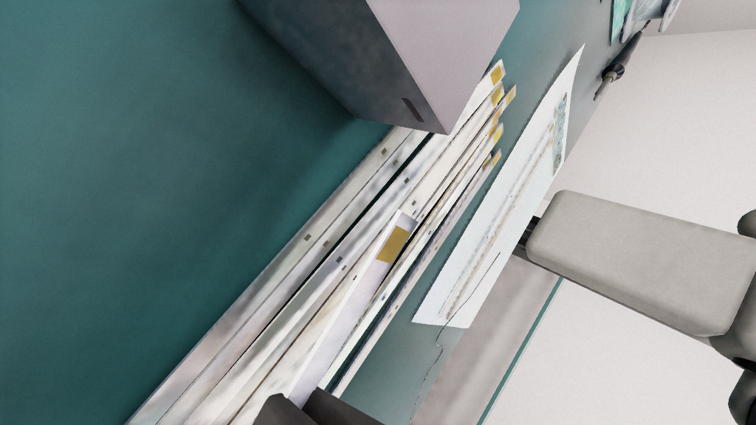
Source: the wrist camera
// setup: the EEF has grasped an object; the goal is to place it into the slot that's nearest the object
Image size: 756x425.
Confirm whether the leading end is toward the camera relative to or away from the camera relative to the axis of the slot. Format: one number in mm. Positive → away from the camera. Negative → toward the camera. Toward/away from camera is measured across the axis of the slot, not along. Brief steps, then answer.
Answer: Leading end at (409,215), slot at (413,110)
Gap along the axis ≈ 25.4 mm
Pushed straight in, it lands at (458,127)
Its miss has a component of 6.7 px toward the camera
Scale that way ≈ 1.76 px/mm
Offset = 6.7 / 1.76 = 3.8 mm
So: -3.8

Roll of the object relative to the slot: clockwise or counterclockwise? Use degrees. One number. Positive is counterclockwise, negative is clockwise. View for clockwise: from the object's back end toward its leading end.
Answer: 0

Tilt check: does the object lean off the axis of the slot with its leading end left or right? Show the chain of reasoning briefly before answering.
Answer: Leading end at (409,215)
30 mm back along its center line: (347,316)
If it were straight, that would be at (350,320)
The difference has a component of 5.0 px left
At about 3.97 px/mm, that's 5.0 / 3.97 = 1.3 mm
Its back end leans asin(1.3 / 30) = 2° that way, so its leading end points right
So: right
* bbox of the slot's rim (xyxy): [400, 97, 425, 122]
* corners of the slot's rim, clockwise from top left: (400,97), (408,98), (425,122), (418,121)
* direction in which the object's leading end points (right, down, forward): [0.52, -0.85, -0.03]
